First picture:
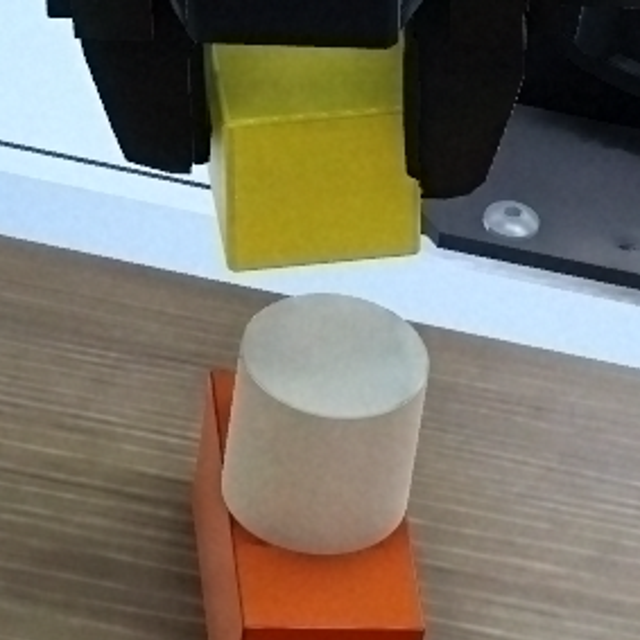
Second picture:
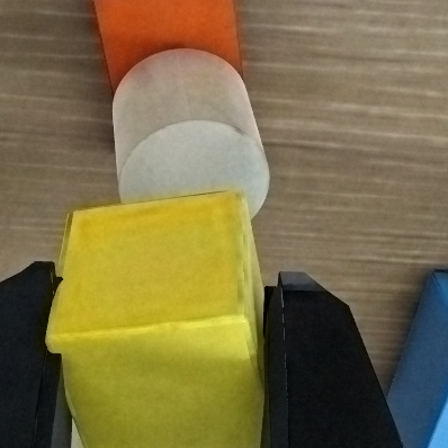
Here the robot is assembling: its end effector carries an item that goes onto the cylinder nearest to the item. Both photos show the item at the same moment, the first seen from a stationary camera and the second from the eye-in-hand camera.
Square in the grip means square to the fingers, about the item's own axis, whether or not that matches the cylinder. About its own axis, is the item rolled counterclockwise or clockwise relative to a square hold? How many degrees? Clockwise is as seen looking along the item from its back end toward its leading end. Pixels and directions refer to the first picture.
counterclockwise, 11°

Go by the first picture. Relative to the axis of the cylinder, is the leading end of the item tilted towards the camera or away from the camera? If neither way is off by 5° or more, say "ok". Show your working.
Leading end at [311, 203]
20 mm back along its center line: [310, 101]
If it were straight, that would be at [326, 100]
The difference has a component of 3.0 px towards the camera
At about 4.07 px/mm, that's 3.0 / 4.07 = 0.7 mm
Its back end leans asin(0.7 / 20) = 2° that way, so its leading end points away from the camera
Answer: ok

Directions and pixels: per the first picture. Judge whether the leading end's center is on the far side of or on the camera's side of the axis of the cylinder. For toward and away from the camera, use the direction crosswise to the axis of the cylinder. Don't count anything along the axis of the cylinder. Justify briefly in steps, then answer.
The first picture: leading end at [311, 203], cylinder at [335, 353]
The second picture: leading end at [170, 264], cylinder at [194, 185]
Let g be the gap along the axis, d the offset away from the first picture's camera, and s the offset to the right in the first picture
s ≈ -7.2 mm
In the first picture it looks 22.0 mm out along the axis: 0.76 g + 0.65 d = 22.0
In the second picture it looks 12.4 mm out along the axis: 0.59 g - 0.79 d + 0.17 s = 12.4
Solving: g = 26.7 mm, d = 2.7 mm
Answer: far side

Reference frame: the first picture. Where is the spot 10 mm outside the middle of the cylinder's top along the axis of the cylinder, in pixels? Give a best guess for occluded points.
[343, 304]

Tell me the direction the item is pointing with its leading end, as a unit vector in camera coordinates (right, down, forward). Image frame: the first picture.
[-0.04, 0.71, 0.70]

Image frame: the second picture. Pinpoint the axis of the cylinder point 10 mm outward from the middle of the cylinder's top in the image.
[200, 216]

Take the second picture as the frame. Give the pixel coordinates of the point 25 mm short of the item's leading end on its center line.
[165, 377]

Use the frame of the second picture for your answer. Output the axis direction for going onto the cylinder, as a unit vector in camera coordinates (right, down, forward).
[-0.04, -0.52, 0.86]

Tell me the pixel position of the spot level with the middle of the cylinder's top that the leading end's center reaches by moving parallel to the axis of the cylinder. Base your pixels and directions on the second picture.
[158, 174]

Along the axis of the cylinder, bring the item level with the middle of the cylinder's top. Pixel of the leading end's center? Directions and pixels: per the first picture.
[291, 335]
